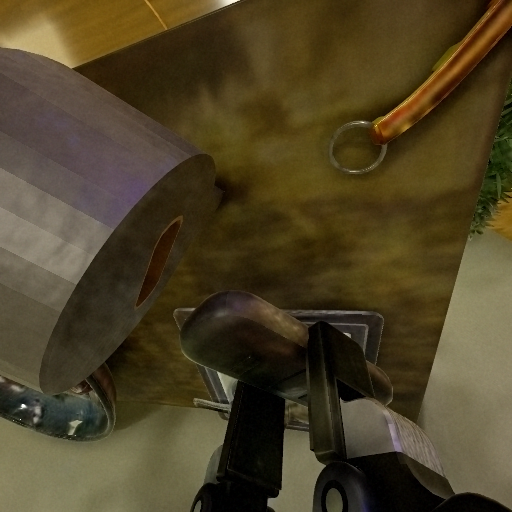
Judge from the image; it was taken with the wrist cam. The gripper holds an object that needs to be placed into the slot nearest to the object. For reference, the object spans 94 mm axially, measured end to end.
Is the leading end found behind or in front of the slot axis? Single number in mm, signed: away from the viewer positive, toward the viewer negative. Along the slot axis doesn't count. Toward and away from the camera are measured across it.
-8

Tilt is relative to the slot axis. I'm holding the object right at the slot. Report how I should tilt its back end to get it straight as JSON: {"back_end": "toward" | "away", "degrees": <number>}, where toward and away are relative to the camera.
{"back_end": "toward", "degrees": 13.8}

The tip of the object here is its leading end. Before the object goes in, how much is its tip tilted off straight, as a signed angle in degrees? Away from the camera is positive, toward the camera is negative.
-13.8°

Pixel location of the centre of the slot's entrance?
(157, 266)

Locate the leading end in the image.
(191, 315)

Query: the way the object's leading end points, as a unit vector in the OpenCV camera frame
[-0.78, -0.52, -0.35]

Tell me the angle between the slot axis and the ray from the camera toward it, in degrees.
77.9

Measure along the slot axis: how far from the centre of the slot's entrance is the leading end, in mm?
19 mm

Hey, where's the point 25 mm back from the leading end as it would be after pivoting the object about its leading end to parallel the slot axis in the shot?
(258, 350)

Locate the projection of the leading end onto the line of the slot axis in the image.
(205, 291)

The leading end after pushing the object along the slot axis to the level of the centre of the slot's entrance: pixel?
(136, 287)
